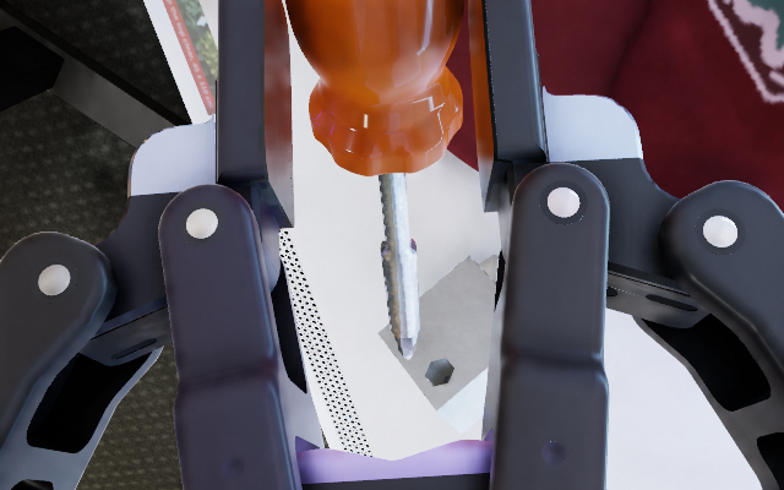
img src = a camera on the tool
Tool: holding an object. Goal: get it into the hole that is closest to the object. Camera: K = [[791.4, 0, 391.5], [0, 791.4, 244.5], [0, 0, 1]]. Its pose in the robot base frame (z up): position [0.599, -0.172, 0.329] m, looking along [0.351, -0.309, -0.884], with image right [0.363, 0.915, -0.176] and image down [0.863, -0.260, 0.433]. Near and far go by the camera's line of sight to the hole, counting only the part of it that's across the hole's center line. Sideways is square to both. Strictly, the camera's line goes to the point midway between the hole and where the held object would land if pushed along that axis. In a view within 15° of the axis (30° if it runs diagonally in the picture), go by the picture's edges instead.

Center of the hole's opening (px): (439, 372)
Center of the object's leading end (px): (408, 357)
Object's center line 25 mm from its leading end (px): (404, 319)
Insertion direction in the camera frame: [0.40, 0.49, 0.78]
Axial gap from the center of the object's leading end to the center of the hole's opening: 16.9 mm
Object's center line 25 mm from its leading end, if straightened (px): (374, 324)
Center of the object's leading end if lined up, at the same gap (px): (420, 352)
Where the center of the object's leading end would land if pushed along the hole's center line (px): (428, 377)
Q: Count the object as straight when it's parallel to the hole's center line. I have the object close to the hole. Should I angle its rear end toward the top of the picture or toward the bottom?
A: Bottom
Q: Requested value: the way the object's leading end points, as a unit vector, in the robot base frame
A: [0.79, -0.35, -0.50]
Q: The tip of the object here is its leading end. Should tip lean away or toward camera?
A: toward
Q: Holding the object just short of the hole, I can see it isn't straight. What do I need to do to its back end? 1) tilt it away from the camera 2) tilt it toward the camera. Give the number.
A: 1
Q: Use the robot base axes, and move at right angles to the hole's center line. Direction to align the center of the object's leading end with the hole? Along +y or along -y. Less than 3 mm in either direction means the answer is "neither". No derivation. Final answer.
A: +y
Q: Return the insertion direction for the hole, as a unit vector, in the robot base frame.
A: [0.84, 0.00, -0.55]
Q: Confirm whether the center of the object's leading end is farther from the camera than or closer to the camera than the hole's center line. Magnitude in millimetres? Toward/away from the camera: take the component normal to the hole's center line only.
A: 1.8 mm farther
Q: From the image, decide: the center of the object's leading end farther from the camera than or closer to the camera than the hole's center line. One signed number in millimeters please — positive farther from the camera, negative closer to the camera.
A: 1.8
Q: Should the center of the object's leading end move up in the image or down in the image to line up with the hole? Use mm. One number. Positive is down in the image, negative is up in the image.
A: -3.8
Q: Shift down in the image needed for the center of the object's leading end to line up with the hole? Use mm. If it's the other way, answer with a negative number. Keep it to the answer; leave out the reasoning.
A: -3.8
